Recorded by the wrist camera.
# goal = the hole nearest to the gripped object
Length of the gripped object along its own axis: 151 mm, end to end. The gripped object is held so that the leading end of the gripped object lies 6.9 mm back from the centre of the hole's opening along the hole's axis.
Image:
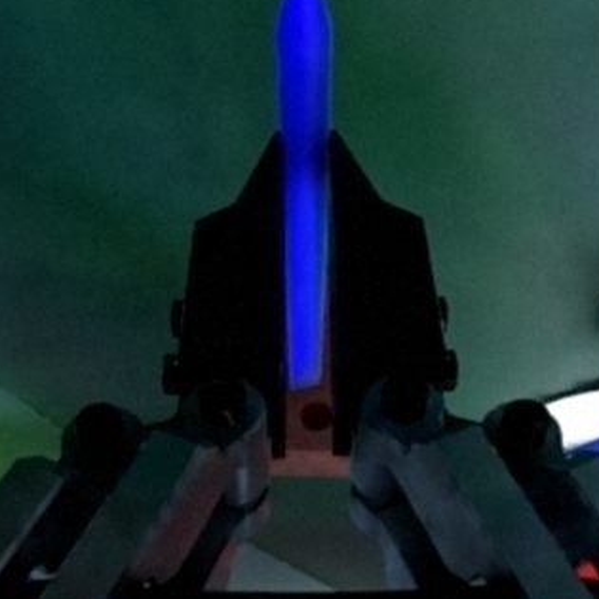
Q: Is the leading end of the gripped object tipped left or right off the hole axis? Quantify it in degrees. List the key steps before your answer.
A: Leading end at [305, 386]
50 mm back along its center line: [305, 303]
If it were straight, that would be at [330, 302]
The difference has a component of 22.9 px left
At about 4.36 px/mm, that's 22.9 / 4.36 = 5.3 mm
Its tail end leans asin(5.3 / 50) = 6° that way, so its leading end points right
So: 6° right
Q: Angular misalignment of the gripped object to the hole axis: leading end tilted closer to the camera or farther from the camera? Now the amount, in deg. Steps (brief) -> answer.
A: If it were straight, the gripped object would be seen about 24° from end-on
It's seen about 22° from end-on
Its tail end leans 24 - 22 = 2° closer to the camera, so its leading end points farther from the camera
So: 2° farther
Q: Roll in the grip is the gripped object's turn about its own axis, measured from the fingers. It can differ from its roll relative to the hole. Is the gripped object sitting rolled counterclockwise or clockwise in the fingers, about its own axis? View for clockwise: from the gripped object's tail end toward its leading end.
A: Counterclockwise
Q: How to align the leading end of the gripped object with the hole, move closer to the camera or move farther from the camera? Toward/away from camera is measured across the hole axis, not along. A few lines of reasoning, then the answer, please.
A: Leading end at [305, 386], hole at [316, 416]
Gap along the axis ≈ 6.9 mm
Pushed straight in, it lands at [302, 395]
Its miss has a component of 15.4 px farther from the camera
Scale that way ≈ 3.2 px/mm
Offset = 15.4 / 3.2 = 4.8 mm
So: Closer
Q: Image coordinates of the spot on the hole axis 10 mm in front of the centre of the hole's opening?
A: [321, 403]
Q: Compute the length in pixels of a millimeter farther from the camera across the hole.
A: 3.2
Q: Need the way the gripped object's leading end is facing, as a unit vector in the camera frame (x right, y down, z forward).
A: [0.08, 0.66, 0.75]
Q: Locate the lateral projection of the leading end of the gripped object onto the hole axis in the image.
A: [320, 407]
